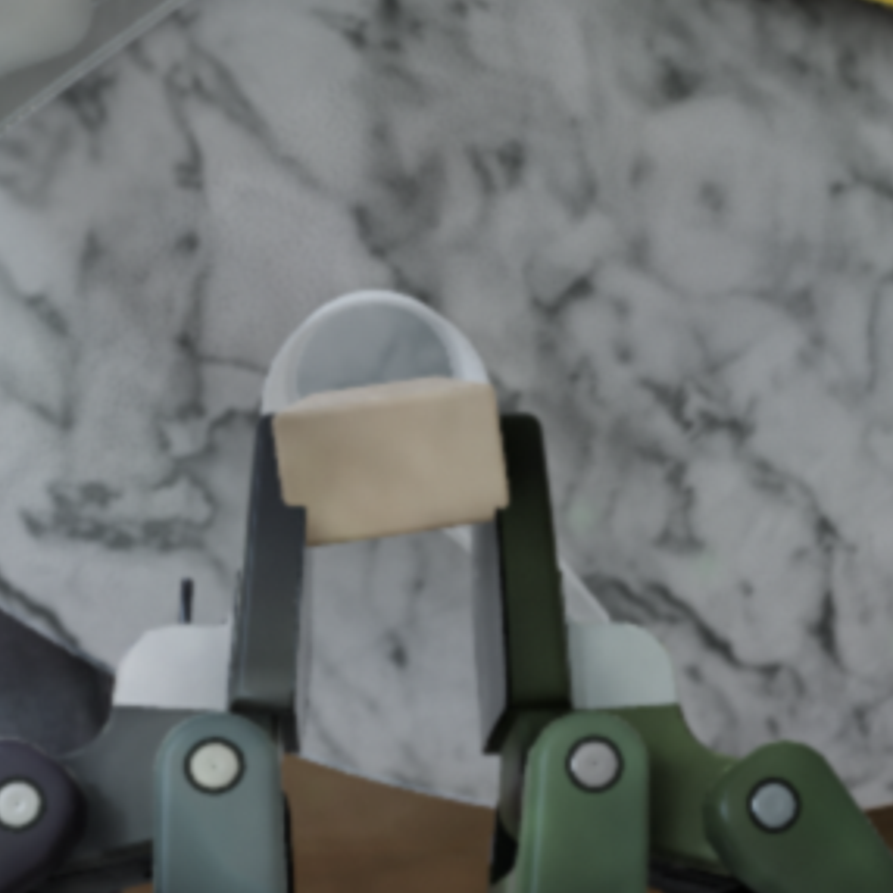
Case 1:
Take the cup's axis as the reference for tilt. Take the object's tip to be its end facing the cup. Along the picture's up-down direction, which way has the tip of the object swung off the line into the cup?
Downward

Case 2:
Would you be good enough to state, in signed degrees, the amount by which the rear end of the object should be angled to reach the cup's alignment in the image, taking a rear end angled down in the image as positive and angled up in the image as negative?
+8°

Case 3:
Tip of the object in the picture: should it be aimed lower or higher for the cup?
higher

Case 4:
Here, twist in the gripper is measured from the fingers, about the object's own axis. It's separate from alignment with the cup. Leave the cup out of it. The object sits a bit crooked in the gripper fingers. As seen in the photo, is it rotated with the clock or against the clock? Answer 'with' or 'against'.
against
